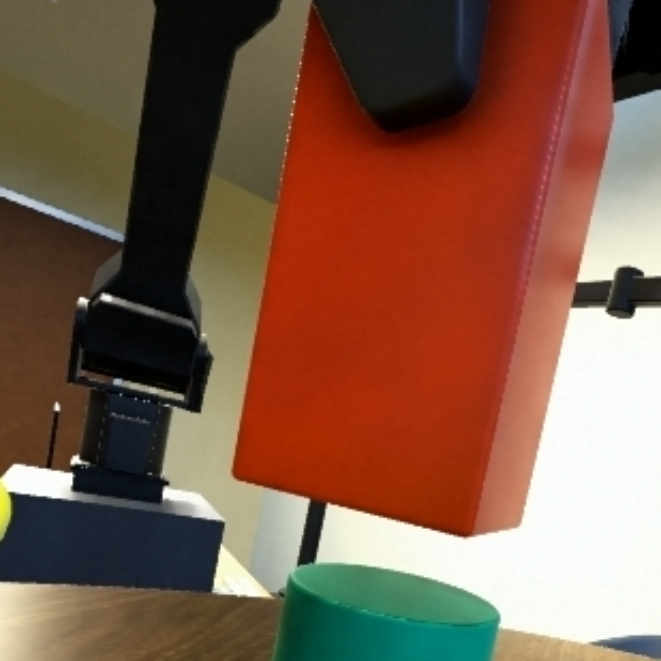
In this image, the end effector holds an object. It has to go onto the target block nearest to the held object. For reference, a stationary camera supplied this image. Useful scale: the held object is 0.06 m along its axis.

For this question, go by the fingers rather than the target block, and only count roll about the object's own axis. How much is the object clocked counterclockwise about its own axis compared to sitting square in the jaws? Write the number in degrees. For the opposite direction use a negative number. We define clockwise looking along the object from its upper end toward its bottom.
10
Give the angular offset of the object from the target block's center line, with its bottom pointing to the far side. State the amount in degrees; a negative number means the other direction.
0
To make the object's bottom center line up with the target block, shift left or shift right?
Right
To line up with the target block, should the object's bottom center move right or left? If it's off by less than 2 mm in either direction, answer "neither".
Right
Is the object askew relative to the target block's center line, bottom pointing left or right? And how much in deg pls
0 deg
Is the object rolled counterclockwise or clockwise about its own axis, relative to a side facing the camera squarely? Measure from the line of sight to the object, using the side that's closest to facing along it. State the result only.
Clockwise
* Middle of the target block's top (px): [399, 589]
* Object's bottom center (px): [394, 507]
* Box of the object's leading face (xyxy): [227, 478, 520, 542]
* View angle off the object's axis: 85 deg
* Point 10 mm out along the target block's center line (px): [415, 516]
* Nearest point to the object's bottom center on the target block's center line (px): [415, 513]
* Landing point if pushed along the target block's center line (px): [378, 583]
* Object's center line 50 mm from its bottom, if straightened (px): [479, 113]
